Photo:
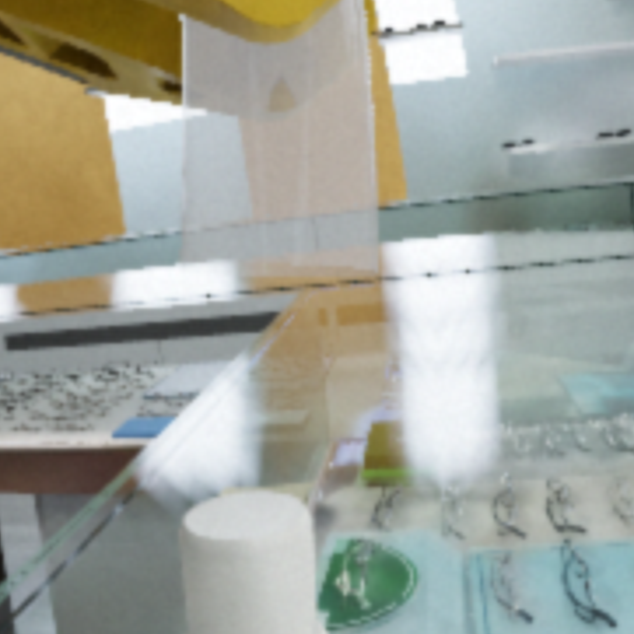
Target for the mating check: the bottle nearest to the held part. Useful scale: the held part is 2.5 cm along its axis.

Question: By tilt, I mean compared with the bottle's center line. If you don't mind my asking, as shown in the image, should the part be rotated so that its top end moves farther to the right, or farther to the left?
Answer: Its top end should move 8° farther to the left.
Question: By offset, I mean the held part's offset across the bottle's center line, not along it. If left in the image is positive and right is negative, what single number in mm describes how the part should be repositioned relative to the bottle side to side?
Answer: +5.2 mm
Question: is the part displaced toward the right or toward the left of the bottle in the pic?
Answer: toward the right
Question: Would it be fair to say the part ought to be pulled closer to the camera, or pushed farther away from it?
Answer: pushed
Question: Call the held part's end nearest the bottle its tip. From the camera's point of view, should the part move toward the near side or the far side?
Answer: Toward the far side.
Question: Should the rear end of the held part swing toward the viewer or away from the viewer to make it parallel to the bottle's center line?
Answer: toward
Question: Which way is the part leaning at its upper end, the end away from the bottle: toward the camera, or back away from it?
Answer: Back away from it
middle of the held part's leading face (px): (279, 271)
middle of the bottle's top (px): (244, 514)
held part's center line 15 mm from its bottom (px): (276, 93)
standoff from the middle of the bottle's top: 22.6 mm
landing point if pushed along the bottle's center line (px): (302, 530)
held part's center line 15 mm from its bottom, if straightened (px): (251, 88)
